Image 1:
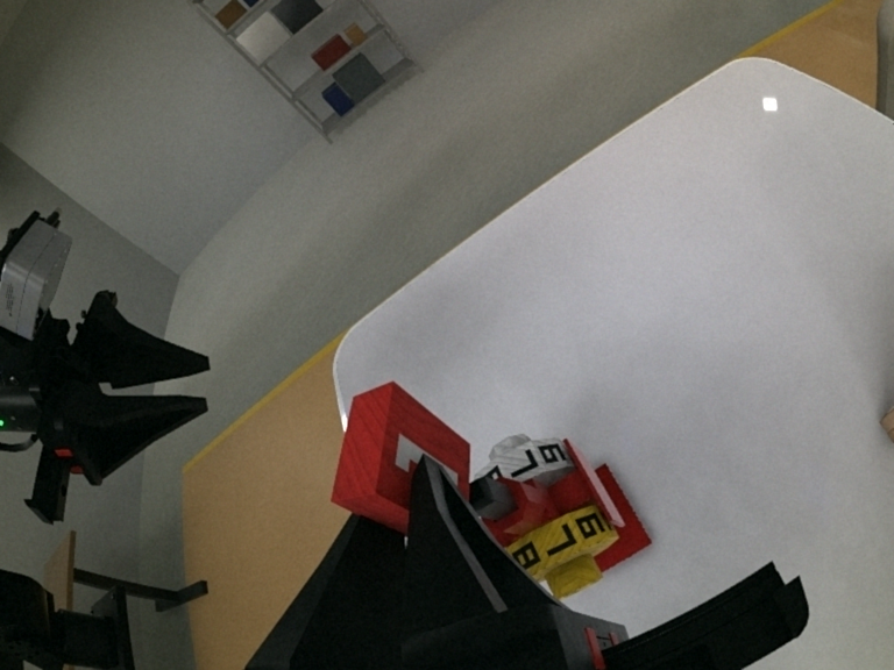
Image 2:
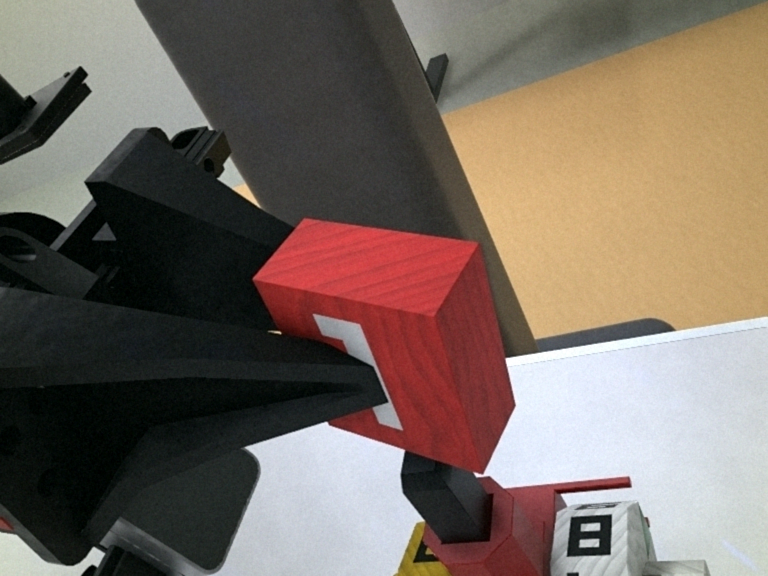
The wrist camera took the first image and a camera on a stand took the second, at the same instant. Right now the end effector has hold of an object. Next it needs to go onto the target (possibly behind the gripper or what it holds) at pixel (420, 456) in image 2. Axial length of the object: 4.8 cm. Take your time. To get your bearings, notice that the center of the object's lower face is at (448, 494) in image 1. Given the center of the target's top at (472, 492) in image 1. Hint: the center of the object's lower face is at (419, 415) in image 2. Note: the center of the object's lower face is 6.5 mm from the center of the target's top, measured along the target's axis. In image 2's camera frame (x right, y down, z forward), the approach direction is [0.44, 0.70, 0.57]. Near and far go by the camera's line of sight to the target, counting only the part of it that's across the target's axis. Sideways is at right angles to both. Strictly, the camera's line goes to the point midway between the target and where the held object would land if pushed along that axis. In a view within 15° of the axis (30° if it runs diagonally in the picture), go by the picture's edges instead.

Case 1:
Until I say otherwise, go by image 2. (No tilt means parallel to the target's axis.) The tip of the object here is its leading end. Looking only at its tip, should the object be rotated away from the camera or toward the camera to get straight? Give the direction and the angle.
Toward the camera, 8°
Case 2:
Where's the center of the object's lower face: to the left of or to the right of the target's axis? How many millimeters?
5.3 mm right
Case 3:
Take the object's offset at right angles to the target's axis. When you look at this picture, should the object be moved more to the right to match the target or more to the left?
left
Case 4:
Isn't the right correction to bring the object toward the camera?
Yes
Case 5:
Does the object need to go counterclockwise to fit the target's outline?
Yes
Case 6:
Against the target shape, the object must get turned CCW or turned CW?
CCW
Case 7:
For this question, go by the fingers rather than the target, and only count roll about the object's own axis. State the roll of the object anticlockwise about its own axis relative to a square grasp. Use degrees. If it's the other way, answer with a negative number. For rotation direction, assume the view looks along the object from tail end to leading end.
-15
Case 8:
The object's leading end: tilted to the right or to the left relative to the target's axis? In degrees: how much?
9° left
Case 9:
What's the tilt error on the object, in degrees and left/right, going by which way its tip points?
9° left
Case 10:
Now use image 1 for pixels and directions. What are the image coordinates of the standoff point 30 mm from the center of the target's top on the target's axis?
(429, 478)
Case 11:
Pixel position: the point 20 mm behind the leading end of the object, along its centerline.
(416, 474)
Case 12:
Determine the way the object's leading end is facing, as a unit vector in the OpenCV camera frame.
[0.56, 0.60, 0.57]
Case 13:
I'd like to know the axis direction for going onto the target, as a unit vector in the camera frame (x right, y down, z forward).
[0.52, 0.46, 0.72]
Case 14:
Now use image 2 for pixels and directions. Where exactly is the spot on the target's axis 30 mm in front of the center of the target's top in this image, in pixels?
(360, 374)
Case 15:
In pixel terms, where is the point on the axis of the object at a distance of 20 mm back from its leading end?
(398, 359)
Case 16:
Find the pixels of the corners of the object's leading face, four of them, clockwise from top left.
(367, 366), (516, 405), (483, 476), (328, 425)
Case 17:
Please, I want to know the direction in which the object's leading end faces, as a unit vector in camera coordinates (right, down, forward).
[0.26, 0.72, 0.65]
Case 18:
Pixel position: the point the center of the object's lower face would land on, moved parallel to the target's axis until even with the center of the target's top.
(431, 432)
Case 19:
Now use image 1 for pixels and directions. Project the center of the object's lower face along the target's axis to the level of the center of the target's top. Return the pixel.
(457, 496)
